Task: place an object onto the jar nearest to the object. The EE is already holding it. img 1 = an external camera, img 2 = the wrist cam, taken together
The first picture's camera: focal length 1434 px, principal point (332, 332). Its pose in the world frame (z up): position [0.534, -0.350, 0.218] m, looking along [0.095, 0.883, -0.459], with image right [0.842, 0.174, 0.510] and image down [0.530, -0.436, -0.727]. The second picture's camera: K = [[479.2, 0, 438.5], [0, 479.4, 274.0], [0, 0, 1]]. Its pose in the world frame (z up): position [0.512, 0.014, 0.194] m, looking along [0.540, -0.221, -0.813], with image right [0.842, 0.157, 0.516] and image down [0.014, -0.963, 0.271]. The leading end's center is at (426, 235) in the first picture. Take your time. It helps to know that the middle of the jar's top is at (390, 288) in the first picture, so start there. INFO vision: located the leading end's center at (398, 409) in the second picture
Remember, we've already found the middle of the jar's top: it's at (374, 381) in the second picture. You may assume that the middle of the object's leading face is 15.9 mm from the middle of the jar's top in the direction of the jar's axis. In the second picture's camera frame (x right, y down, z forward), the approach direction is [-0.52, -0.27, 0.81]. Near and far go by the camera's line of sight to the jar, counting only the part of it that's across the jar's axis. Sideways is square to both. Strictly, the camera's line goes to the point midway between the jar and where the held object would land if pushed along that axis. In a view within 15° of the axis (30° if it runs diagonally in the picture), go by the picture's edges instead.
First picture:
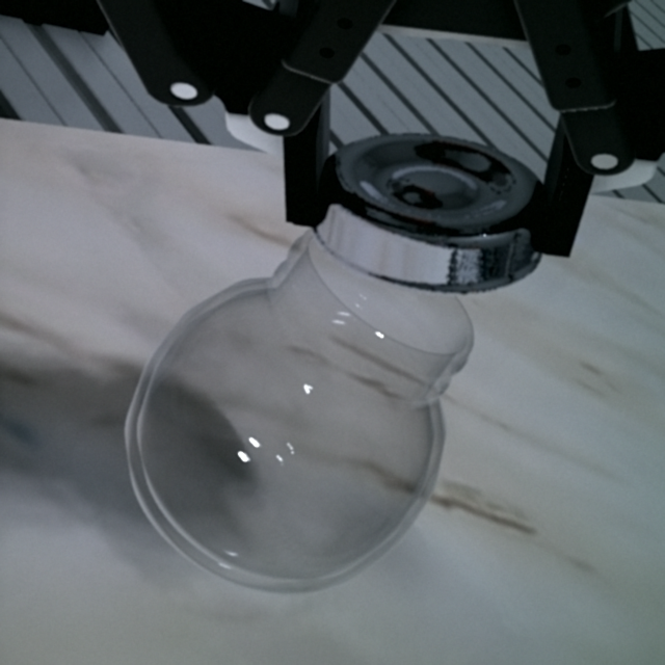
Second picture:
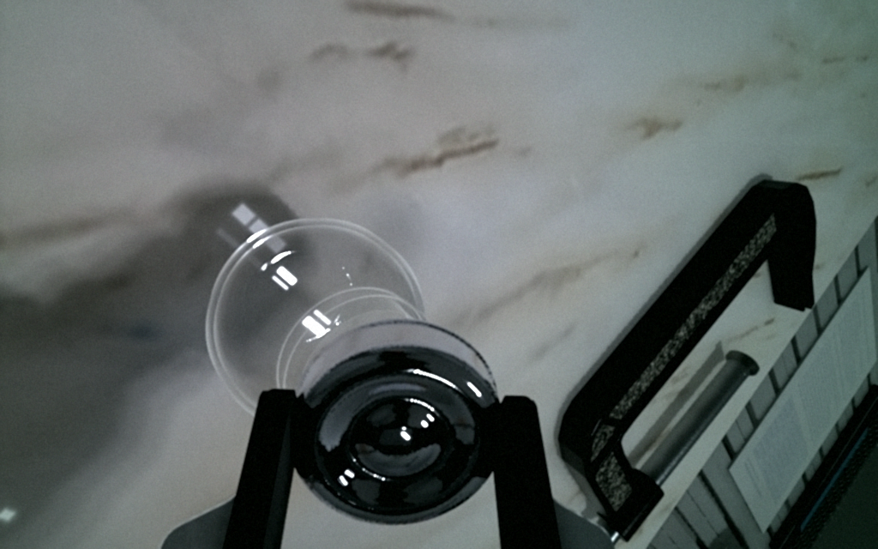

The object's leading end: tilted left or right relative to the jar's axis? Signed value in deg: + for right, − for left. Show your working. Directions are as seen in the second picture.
Leading end at (398, 409)
10 mm back along its center line: (398, 433)
If it were straight, that would be at (416, 429)
The difference has a component of 15.8 px left
At about 4.25 px/mm, that's 15.8 / 4.25 = 3.7 mm
Its back end leans asin(3.7 / 10) = 22° that way, so its leading end points right
Final answer: 22
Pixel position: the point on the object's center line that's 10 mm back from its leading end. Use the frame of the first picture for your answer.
(432, 196)
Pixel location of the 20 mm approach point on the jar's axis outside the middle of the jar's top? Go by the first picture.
(437, 222)
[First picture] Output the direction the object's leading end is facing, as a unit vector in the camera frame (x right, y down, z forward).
[-0.09, 0.84, 0.54]
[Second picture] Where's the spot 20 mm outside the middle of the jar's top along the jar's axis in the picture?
(406, 416)
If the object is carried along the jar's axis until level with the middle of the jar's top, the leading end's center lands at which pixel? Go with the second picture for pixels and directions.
(373, 381)
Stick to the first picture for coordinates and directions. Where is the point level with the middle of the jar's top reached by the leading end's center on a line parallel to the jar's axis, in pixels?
(389, 287)
